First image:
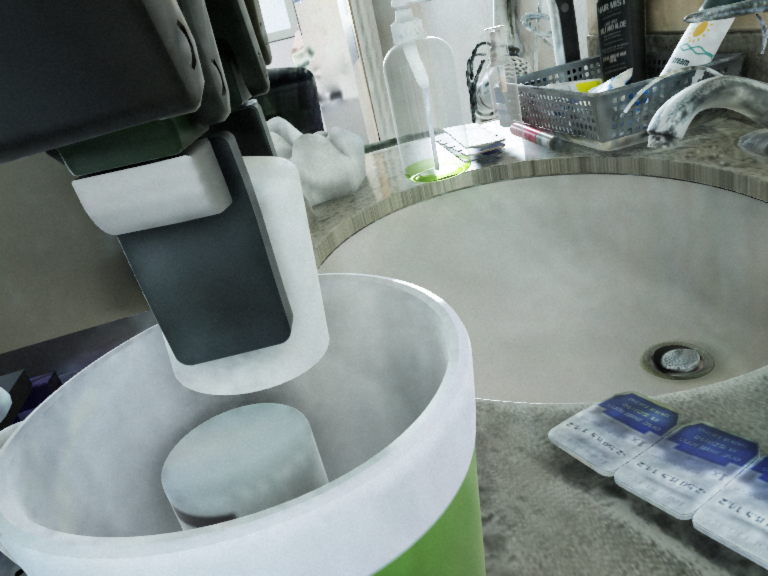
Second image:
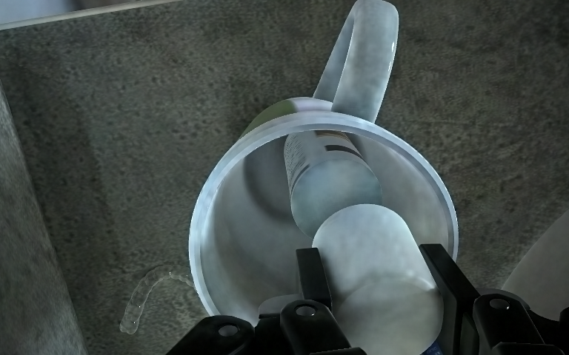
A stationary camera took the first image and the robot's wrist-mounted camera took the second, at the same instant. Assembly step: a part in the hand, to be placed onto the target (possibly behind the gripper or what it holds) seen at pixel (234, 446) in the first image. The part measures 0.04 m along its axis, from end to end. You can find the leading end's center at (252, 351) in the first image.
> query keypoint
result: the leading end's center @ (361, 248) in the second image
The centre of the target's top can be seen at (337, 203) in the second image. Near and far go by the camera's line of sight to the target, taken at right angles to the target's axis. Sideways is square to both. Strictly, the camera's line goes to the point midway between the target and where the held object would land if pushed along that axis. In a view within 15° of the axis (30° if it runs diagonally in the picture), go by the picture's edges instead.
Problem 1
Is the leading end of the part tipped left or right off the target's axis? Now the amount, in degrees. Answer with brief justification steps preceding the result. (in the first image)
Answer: Leading end at (252, 351)
10 mm back along its center line: (243, 310)
If it were straight, that would be at (238, 311)
The difference has a component of 4.6 px right
At about 4.77 px/mm, that's 4.6 / 4.77 = 1.0 mm
Its tail end leans asin(1.0 / 10) = 6° that way, so its leading end points left
Answer: 6° left

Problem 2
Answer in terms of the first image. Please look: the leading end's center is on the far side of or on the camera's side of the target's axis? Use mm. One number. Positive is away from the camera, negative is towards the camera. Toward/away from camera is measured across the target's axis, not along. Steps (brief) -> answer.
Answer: The first image: leading end at (252, 351), target at (234, 446)
The second image: leading end at (361, 248), target at (337, 203)
Let g be the gap along the axis, d the offset away from the first image's camera, and s the offset to the right in the first image
s ≈ 10.9 mm
In the first image it looks 17.4 mm out along the axis: 0.84 g + 0.54 d - 0.02 s = 17.4
In the second image it looks 2.5 mm across the axis (right is positive): 1.0 d - 0.01 s = 2.5
Solving: g = 19.3 mm, d = 2.6 mm
Answer: 2.6
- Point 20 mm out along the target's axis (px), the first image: (204, 372)
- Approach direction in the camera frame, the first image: [0.22, 0.89, 0.40]
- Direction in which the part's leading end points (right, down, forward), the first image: [0.11, 0.91, 0.41]
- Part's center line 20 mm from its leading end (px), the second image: (372, 281)
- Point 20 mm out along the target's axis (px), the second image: (344, 223)
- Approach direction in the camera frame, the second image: [-0.03, -0.30, 0.95]
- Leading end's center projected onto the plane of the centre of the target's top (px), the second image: (352, 226)
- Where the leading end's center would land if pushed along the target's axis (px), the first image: (277, 421)

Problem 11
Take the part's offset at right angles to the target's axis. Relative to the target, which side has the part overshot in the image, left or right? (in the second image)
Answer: Right
